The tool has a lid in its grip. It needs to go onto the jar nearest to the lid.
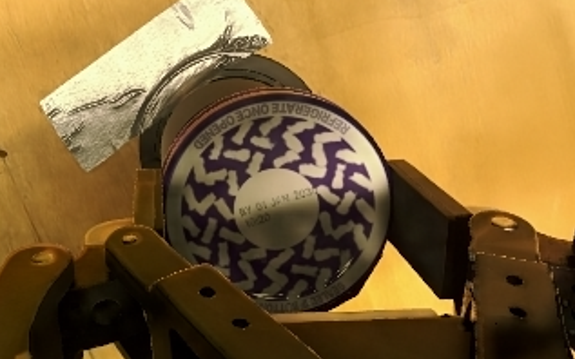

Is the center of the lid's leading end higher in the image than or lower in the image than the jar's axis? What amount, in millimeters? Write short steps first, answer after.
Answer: Leading end at (270, 199), jar at (291, 235)
Gap along the axis ≈ 13.9 mm
Pushed straight on, it lands at (261, 186)
Its miss has a component of 48.3 px up in the image
Scale that way ≈ 2.98 px/mm
Offset = 48.3 / 2.98 = 16.2 mm
Answer: Higher, 16.2 mm

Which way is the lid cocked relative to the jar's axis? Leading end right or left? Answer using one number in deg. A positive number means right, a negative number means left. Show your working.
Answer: Leading end at (270, 199)
10 mm back along its center line: (277, 211)
If it were straight, that would be at (277, 210)
The difference has a component of 0.2 px right
At about 3.62 px/mm, that's 0.2 / 3.62 = 0.1 mm
Its rear end leans asin(0.1 / 10) = 1° that way, so its leading end points left
Answer: -1

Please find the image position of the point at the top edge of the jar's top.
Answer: (295, 143)

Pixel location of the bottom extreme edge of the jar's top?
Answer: (287, 322)

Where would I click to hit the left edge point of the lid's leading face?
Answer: (156, 199)

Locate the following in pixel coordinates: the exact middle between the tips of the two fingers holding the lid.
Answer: (264, 183)

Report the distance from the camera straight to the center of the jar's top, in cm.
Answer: 19.0 cm
